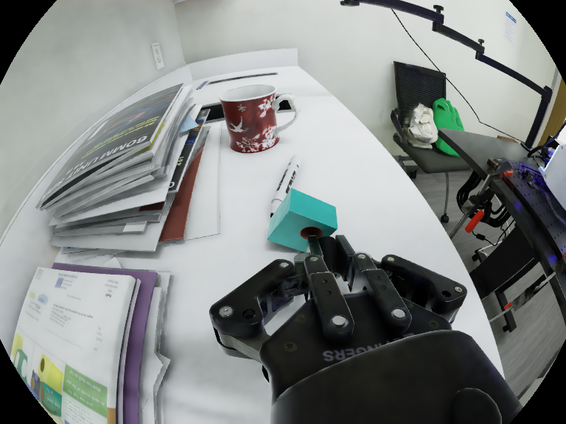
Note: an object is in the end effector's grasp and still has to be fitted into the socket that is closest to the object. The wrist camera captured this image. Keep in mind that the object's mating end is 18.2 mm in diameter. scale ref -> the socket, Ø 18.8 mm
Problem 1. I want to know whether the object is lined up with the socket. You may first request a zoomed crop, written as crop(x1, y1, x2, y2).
crop(260, 200, 360, 300)
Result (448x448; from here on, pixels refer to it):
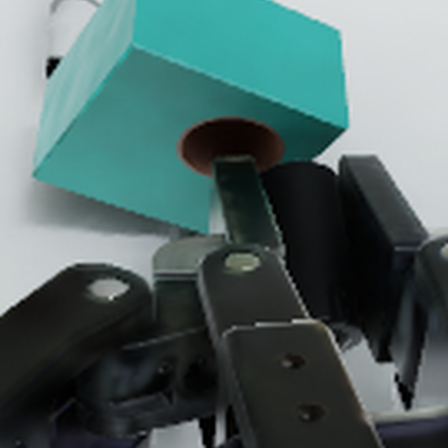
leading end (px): (294, 182)
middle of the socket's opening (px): (230, 149)
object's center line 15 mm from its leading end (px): (303, 254)
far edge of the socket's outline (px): (232, 178)
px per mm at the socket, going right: 5.3
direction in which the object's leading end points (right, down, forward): [-0.01, -0.78, 0.62]
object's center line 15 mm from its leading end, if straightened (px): (296, 251)
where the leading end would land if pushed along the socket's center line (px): (292, 156)
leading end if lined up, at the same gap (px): (230, 175)

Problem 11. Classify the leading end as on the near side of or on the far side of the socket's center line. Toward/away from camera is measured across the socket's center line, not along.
far side

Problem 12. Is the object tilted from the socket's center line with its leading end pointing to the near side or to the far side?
near side

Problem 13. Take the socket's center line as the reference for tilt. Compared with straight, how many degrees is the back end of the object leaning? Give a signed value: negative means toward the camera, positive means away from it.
+5°

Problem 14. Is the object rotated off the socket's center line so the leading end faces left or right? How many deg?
5 deg left

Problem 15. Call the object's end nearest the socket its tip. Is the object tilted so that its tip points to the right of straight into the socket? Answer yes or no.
no
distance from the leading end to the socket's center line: 12.0 mm
